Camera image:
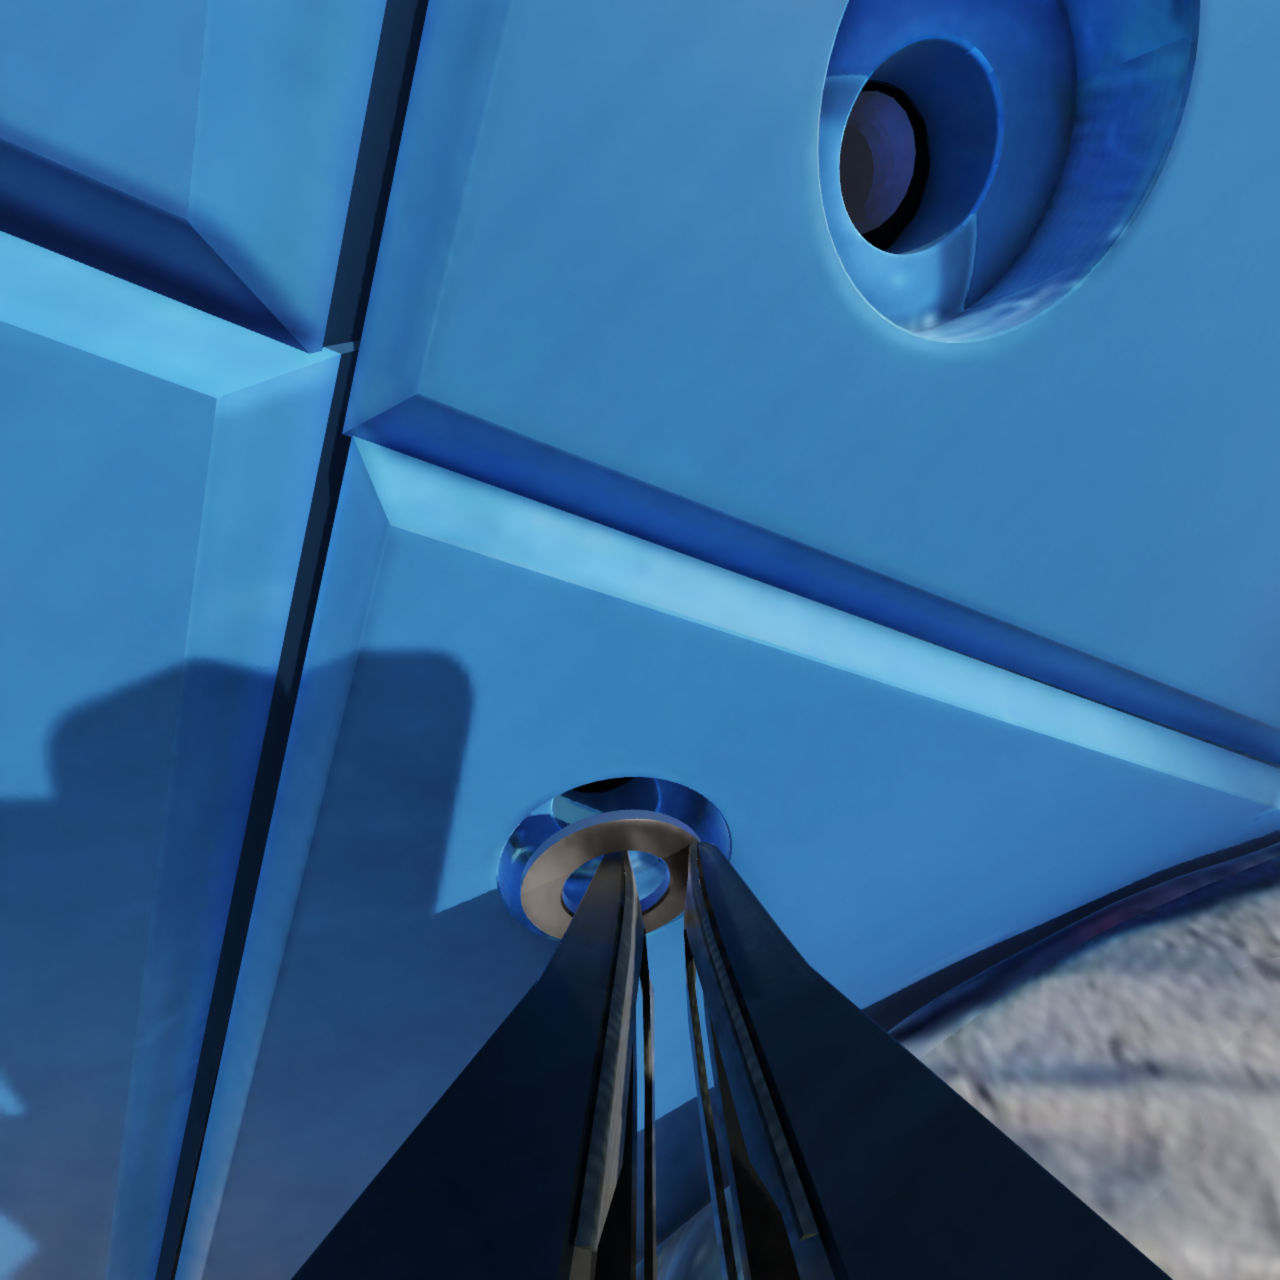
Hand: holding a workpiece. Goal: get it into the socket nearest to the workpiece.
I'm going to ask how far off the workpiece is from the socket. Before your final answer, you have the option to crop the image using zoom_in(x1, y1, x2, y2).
zoom_in(390, 630, 910, 1150)
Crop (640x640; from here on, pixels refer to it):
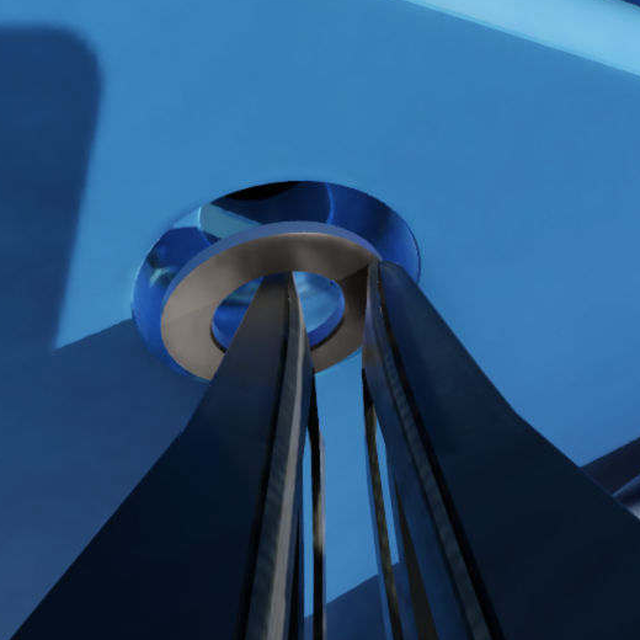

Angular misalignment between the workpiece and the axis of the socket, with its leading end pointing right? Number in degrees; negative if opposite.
-0.8

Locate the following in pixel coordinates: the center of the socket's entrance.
x=281, y=292

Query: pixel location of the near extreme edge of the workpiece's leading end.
x=263, y=223

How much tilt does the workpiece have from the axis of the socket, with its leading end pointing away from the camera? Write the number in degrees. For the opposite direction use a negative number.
-3.1

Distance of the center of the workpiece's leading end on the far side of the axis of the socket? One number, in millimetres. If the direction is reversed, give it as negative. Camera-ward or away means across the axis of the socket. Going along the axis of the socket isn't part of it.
-3.7

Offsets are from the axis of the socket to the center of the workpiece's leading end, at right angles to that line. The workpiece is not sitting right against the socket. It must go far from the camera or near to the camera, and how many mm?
Far from the camera, by 3.7 mm.

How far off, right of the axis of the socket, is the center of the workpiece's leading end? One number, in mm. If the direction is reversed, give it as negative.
-0.8

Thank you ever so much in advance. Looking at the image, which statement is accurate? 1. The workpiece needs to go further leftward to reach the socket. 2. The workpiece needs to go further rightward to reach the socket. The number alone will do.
2

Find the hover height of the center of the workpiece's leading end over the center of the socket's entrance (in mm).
4.2

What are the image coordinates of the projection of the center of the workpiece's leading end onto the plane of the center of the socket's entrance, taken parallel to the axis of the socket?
x=272, y=276

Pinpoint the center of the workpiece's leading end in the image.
x=276, y=300
